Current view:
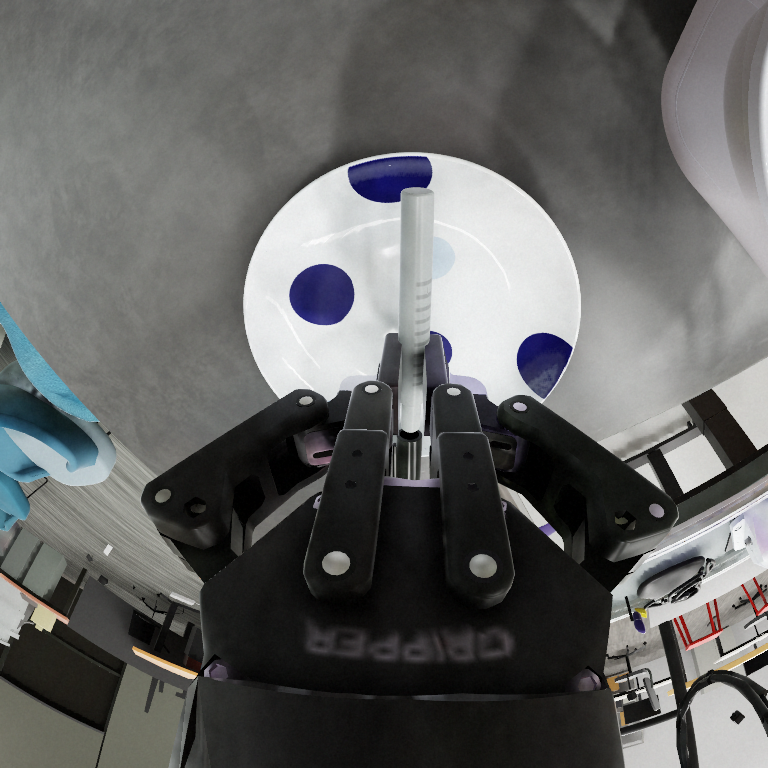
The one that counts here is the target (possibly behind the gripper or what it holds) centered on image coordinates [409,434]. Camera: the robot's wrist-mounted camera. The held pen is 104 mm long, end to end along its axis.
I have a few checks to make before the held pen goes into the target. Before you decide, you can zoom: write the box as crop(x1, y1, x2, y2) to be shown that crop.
crop(350, 350, 450, 450)
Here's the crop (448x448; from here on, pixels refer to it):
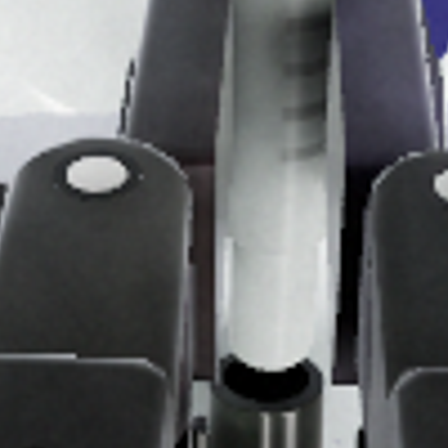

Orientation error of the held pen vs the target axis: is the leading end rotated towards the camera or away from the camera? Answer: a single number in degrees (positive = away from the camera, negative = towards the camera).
16
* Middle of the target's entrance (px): x=266, y=377
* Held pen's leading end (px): x=270, y=337
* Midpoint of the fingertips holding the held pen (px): x=281, y=28
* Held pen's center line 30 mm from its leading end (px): x=279, y=117
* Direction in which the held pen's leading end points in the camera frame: [0.02, 0.73, 0.68]
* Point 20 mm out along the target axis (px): x=272, y=208
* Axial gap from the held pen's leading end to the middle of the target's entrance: 5.0 mm
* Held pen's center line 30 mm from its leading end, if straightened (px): x=280, y=68
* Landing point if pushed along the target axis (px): x=268, y=378
